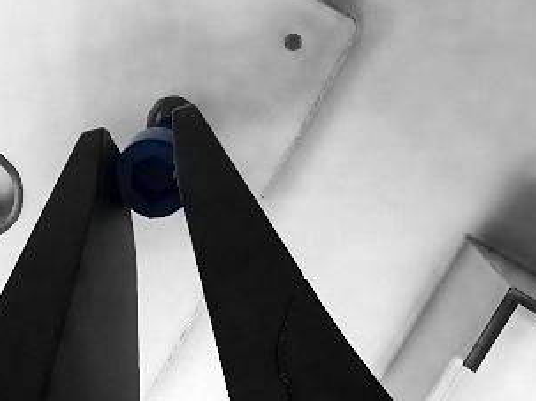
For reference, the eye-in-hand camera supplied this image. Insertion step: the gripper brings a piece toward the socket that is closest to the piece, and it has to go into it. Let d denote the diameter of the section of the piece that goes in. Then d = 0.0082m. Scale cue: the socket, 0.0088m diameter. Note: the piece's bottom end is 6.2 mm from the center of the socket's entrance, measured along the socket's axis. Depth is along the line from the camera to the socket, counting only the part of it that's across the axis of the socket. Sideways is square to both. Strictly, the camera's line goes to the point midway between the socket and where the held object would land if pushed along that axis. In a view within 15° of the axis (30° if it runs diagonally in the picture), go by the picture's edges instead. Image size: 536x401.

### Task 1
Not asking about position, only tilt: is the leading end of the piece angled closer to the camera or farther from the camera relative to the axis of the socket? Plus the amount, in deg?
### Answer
farther, 1.6°

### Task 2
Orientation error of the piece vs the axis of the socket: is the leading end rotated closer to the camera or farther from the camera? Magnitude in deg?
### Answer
farther, 1.6°

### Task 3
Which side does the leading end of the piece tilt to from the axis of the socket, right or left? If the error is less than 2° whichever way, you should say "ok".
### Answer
ok

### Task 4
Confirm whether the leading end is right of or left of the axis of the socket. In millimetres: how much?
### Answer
0 mm

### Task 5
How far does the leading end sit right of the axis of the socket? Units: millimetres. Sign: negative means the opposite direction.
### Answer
0
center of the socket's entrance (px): (174, 125)
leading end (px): (172, 134)
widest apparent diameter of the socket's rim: 40 px
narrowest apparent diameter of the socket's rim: 38 px
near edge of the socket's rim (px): (181, 106)
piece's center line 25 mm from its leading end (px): (155, 172)
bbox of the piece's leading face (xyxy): [153, 114, 192, 153]
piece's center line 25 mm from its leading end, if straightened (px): (156, 177)
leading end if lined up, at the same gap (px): (171, 133)
